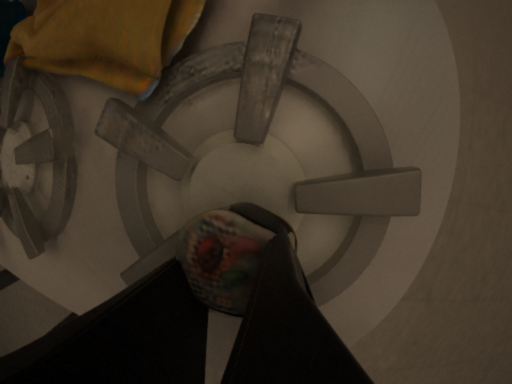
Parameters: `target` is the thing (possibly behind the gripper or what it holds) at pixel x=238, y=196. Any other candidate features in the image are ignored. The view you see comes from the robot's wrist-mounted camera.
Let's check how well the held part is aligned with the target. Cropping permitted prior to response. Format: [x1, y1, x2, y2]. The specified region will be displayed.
[140, 90, 400, 350]
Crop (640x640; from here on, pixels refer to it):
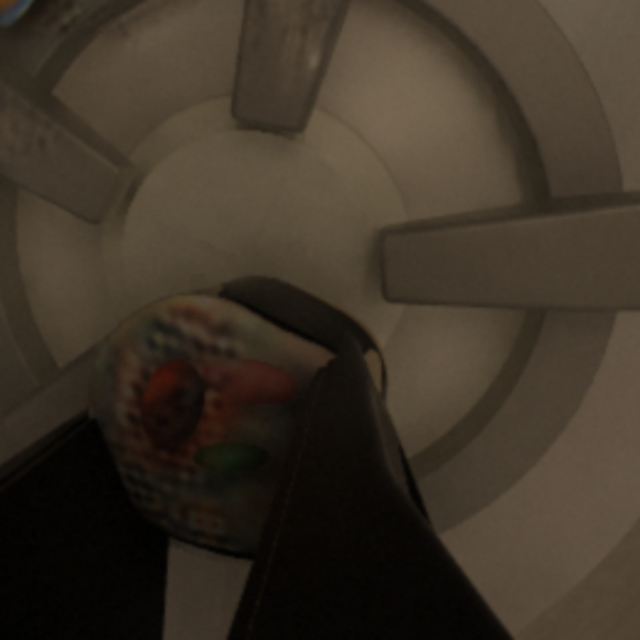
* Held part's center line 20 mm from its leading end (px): (246, 453)
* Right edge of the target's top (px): (376, 267)

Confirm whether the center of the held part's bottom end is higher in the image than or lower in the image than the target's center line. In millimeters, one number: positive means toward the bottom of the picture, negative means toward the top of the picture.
+14.4
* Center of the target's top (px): (242, 263)
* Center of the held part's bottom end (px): (276, 386)
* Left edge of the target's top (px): (120, 259)
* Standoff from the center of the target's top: 15.5 mm
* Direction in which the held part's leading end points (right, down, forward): [0.16, -0.19, 0.97]
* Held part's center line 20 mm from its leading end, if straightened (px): (248, 453)
